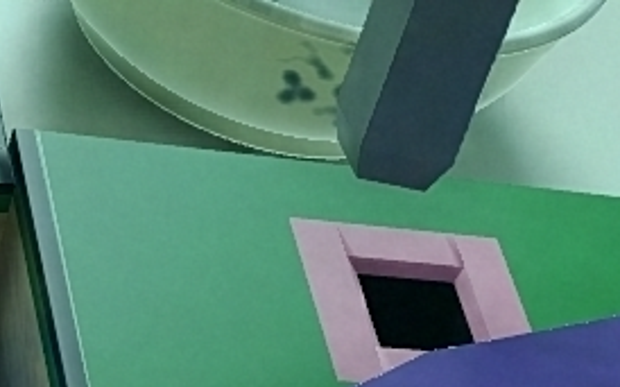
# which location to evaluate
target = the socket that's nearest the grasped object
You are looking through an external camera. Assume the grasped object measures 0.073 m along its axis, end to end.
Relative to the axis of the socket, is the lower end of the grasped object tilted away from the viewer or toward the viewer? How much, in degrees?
Toward, 12 degrees
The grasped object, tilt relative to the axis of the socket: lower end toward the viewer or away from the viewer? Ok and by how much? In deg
Toward, 12 degrees
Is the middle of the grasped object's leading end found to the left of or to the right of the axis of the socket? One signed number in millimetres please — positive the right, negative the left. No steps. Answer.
-9
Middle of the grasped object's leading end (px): (381, 167)
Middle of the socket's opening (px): (421, 305)
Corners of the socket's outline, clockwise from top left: (352, 259), (461, 269), (491, 352), (379, 343)
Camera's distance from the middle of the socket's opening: 24.0 cm
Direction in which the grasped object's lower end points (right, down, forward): [-0.37, 0.78, 0.50]
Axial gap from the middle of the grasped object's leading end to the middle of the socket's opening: 14 mm
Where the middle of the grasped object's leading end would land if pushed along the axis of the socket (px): (340, 270)
